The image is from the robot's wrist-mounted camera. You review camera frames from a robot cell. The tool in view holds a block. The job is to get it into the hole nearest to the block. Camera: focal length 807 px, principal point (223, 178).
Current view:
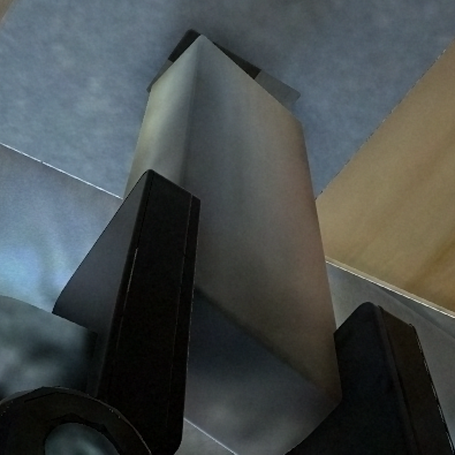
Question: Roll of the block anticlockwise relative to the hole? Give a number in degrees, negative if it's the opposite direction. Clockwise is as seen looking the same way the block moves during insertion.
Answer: -8.0

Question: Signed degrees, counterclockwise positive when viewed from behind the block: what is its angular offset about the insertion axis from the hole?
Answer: -8.0

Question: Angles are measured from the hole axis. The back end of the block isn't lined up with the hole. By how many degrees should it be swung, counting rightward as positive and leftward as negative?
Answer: +7.5°

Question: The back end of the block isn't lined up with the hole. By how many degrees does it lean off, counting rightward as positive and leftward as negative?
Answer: -7.5°

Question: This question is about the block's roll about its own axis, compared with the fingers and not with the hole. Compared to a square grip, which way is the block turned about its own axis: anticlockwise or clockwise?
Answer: clockwise

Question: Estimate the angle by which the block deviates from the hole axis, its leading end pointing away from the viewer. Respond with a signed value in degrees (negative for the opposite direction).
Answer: 9.4

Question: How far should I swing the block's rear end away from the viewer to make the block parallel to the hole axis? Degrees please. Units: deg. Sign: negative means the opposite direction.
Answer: 9.4

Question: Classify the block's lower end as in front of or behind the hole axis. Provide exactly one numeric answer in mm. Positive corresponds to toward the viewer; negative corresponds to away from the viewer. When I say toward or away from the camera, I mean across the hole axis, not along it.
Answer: 0

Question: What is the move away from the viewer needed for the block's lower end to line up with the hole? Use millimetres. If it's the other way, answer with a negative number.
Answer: 0

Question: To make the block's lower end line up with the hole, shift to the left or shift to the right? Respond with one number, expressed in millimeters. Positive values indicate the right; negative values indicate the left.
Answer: 0
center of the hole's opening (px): (225, 92)
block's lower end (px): (227, 104)
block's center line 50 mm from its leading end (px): (223, 249)
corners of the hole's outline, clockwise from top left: (189, 27), (302, 93), (257, 150), (145, 90)
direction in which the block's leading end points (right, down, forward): [0.02, -0.47, 0.88]
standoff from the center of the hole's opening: 5 mm
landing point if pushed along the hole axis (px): (223, 91)
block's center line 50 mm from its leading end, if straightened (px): (284, 281)
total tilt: 12.0 degrees
